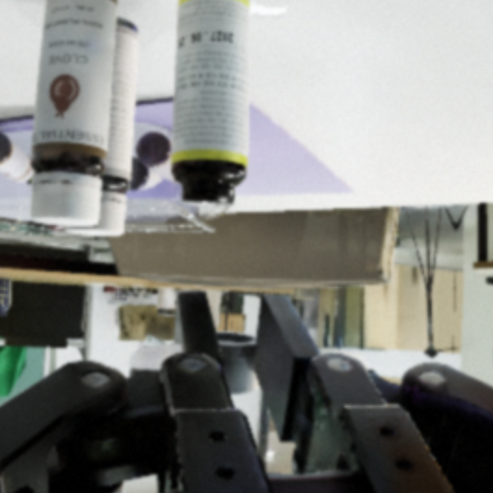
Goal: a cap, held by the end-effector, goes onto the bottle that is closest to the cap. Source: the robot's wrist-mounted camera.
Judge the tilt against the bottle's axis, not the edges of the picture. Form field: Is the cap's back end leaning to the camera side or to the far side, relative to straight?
The back end leans 6° to the far side.
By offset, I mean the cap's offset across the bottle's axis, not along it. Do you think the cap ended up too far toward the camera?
Yes
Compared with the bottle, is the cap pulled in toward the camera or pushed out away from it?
Pulled in
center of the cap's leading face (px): (224, 337)
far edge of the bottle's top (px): (208, 206)
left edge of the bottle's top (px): (181, 201)
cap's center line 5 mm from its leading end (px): (223, 355)
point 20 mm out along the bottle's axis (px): (205, 268)
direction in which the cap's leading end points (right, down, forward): [0.05, -1.00, 0.00]
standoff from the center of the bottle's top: 40 mm
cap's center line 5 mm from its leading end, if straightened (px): (223, 355)
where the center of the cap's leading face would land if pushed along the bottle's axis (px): (230, 194)
